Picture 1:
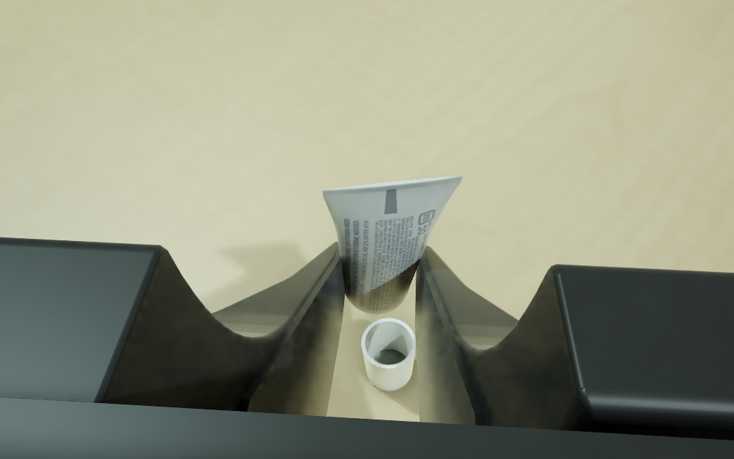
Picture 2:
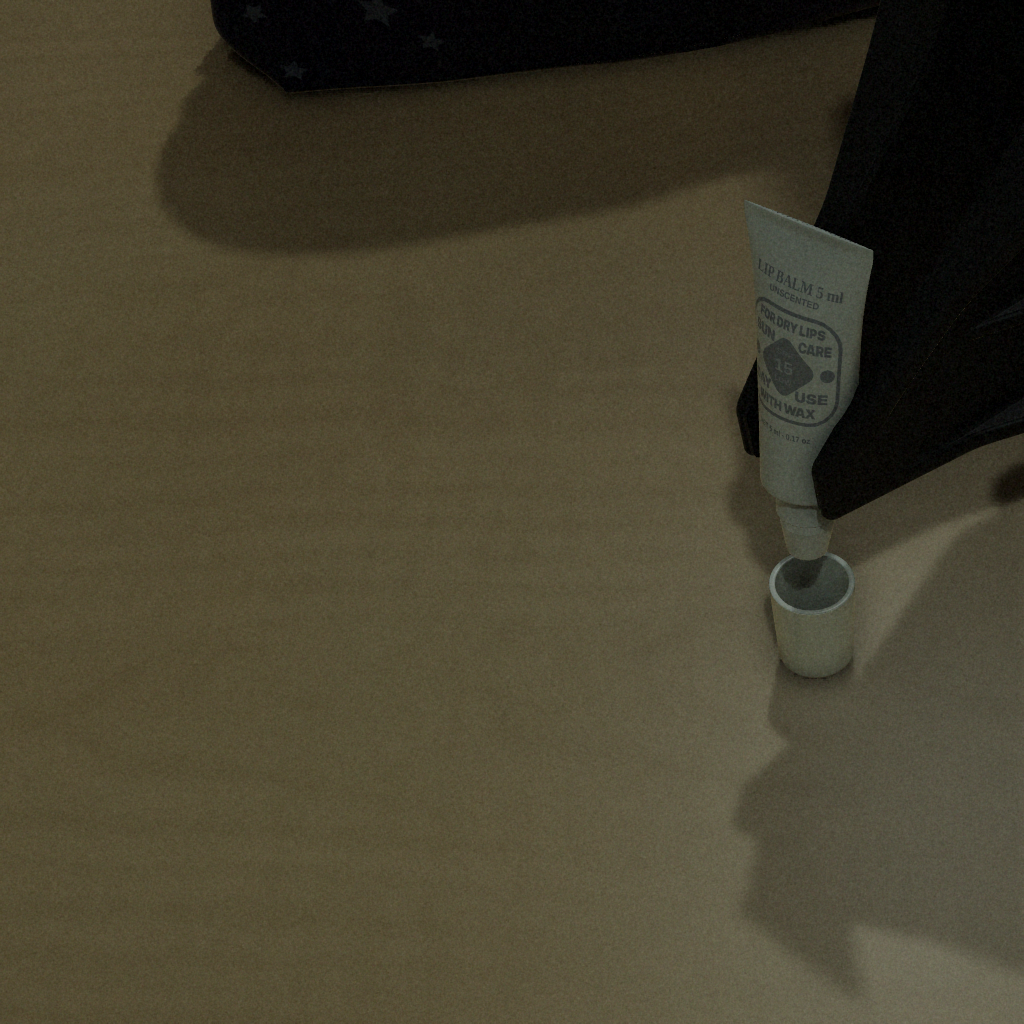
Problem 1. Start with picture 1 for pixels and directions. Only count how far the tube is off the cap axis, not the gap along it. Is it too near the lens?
No
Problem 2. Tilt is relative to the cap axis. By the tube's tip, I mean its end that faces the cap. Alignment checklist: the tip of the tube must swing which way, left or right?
right
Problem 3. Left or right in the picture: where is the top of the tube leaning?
Right
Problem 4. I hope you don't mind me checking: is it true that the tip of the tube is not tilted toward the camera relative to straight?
Yes
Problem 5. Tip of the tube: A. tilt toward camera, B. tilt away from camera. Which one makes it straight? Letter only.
A
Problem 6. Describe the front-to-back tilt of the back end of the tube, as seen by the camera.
Leaning toward the camera
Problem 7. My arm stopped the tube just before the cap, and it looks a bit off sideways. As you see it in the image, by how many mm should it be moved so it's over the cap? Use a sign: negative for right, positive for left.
-4 mm
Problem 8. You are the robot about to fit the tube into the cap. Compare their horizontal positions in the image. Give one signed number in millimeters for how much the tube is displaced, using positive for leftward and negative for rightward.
+4 mm
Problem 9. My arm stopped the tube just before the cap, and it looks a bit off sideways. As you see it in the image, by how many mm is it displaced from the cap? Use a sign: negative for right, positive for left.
+4 mm
